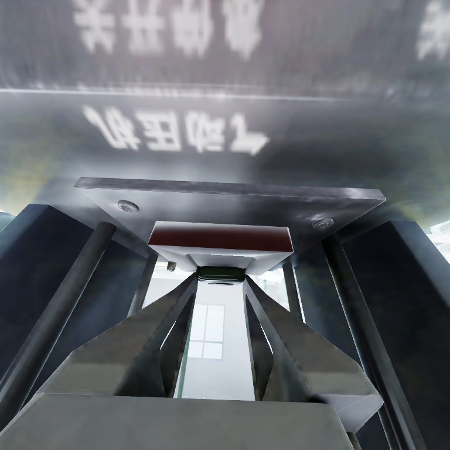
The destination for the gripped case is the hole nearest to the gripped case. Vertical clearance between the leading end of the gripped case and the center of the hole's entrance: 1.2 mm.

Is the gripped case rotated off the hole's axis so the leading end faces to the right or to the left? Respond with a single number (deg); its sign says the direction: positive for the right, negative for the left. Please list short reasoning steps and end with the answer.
Leading end at [221, 271]
10 mm back along its center line: [220, 283]
If it were straight, that would be at [220, 283]
The difference has a component of 0.2 px to the right
At about 1.17 px/mm, that's 0.2 / 1.17 = 0.2 mm
Its rear end leans asin(0.2 / 10) = 1° that way, so its leading end points to the left
Final answer: -1
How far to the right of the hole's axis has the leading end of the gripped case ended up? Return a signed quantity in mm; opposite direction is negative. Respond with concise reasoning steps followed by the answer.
Leading end at [221, 271], hole at [221, 265]
Gap along the axis ≈ 1.2 mm
Pushed straight in, it lands at [221, 269]
Its miss has a component of 0.6 px to the right
Scale that way ≈ 1.19 px/mm
Offset = 0.6 / 1.19 = 0.5 mm
Final answer: 0.5
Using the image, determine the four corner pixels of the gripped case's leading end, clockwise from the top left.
[194, 265], [246, 267], [240, 275], [203, 273]
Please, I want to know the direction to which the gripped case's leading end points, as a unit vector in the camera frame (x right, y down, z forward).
[0.03, -0.88, 0.48]
